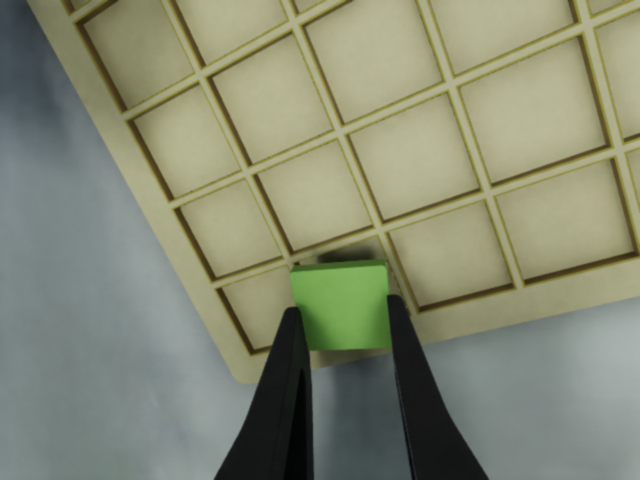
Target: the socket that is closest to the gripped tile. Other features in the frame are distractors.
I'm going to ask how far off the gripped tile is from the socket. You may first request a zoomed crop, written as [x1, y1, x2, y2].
[240, 170, 480, 410]
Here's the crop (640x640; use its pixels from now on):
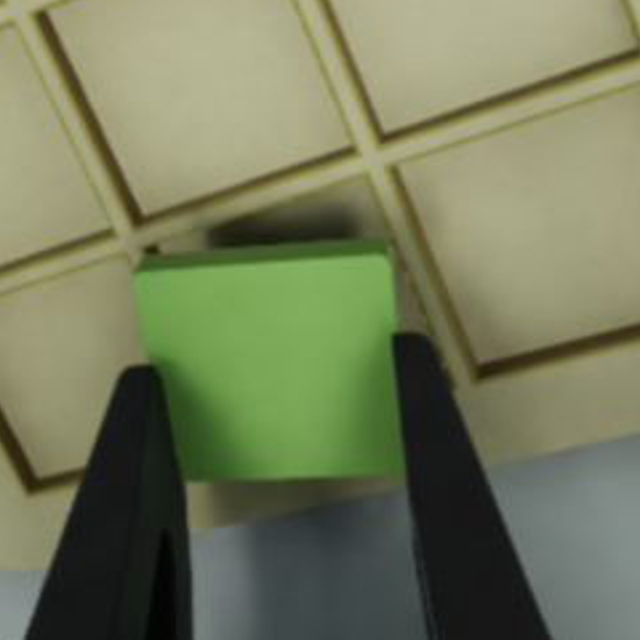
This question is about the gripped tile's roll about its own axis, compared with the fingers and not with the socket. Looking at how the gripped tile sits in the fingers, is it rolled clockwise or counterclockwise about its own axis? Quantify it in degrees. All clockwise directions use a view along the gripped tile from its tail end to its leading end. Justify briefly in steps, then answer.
Across its leading end, its midline runs from (157, 361) to (402, 347)
Square in the fingers, that would run from (157, 361) to (403, 347)
So it's rolled about 0°
Answer: 0°
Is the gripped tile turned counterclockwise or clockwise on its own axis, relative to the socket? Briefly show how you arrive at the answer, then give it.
Across its leading end, its midline runs from (157, 361) to (402, 347)
Matched to the socket, that would run from (168, 389) to (394, 317)
So it's rolled about 16° clockwise
Answer: Clockwise
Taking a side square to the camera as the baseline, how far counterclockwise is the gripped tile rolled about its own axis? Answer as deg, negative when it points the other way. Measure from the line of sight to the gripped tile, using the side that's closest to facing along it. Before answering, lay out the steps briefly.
Across its leading end, its midline runs from (157, 361) to (402, 347)
Square to the camera, that would run from (156, 332) to (401, 377)
So it's rolled about 16° counterclockwise
Answer: 16
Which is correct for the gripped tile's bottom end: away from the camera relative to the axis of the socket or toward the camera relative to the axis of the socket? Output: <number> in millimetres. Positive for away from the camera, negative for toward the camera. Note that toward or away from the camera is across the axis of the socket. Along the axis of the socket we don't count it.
-1.8
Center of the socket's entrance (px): (296, 317)
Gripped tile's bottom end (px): (278, 354)
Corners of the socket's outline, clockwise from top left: (143, 249), (365, 176), (452, 386), (235, 441)
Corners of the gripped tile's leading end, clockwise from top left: (136, 253), (390, 234), (414, 451), (178, 461)
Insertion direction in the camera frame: [0.24, -0.35, 0.90]
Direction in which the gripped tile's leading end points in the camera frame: [0.14, -0.40, 0.90]
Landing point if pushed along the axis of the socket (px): (298, 302)
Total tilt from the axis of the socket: 7°
